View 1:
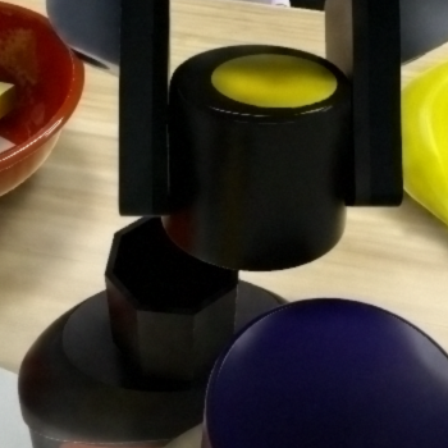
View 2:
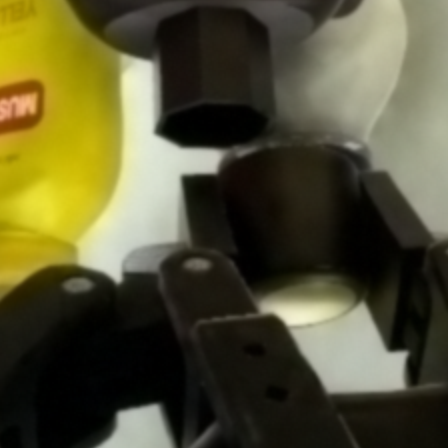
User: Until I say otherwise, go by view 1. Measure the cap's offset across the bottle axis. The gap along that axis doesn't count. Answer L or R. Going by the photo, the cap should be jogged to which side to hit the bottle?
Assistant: L

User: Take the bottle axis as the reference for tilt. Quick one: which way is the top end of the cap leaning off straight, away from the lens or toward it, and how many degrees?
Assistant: Away from the lens, 13°

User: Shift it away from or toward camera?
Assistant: Away

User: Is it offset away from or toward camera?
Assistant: Toward
